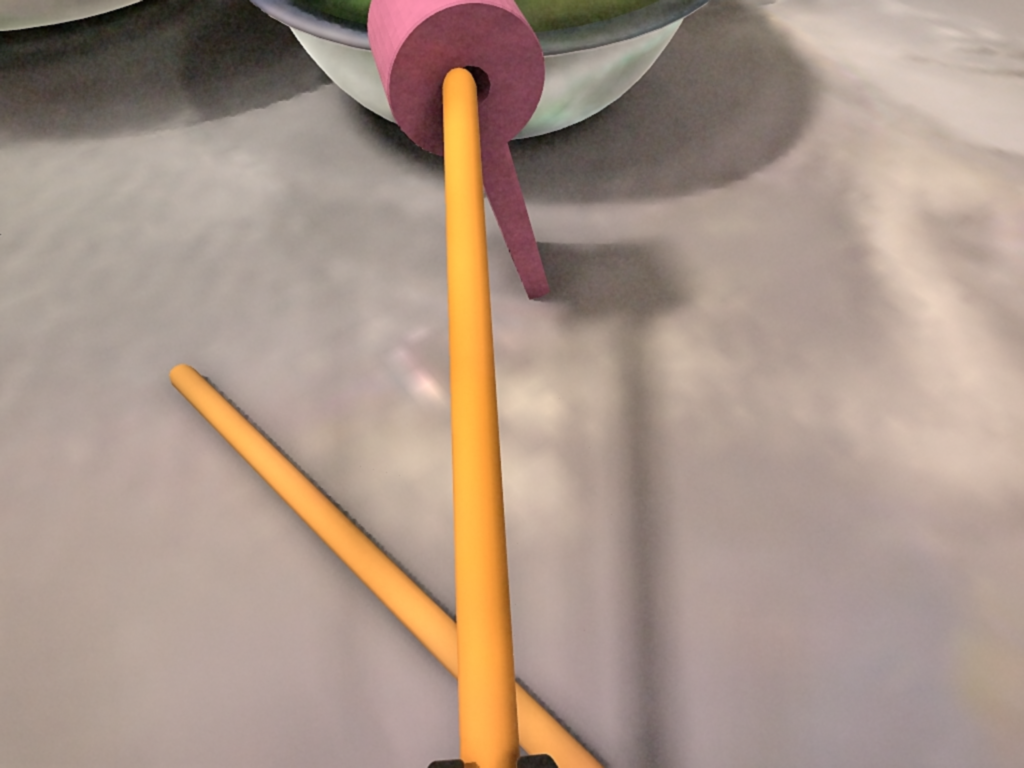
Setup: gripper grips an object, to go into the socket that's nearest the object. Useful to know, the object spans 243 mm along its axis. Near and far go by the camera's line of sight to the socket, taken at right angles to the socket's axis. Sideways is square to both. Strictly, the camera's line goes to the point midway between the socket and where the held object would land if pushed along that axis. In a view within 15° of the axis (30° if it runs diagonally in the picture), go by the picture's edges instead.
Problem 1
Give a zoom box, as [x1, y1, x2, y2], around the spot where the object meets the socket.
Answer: [390, 0, 590, 200]
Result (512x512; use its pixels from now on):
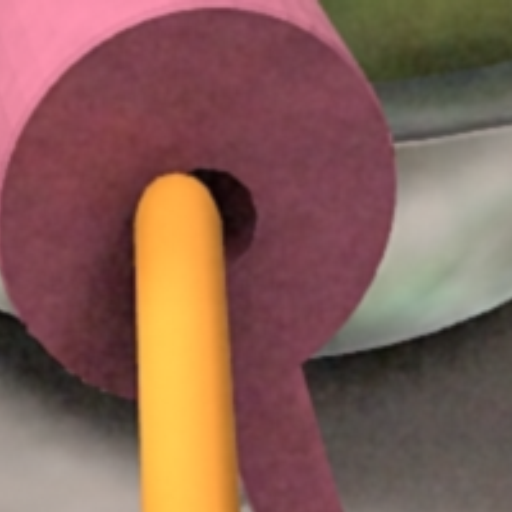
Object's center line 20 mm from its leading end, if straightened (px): [244, 349]
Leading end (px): [177, 202]

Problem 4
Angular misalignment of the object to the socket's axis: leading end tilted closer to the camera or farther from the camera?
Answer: Closer
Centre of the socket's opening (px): [201, 225]

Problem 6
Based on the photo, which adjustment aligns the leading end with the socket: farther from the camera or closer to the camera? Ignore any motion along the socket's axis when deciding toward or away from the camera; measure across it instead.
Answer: Farther

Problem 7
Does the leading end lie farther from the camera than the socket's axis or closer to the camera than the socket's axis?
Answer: Closer
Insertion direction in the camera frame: [-0.28, -0.78, 0.56]
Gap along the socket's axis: 1.7 mm
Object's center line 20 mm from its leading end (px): [186, 406]
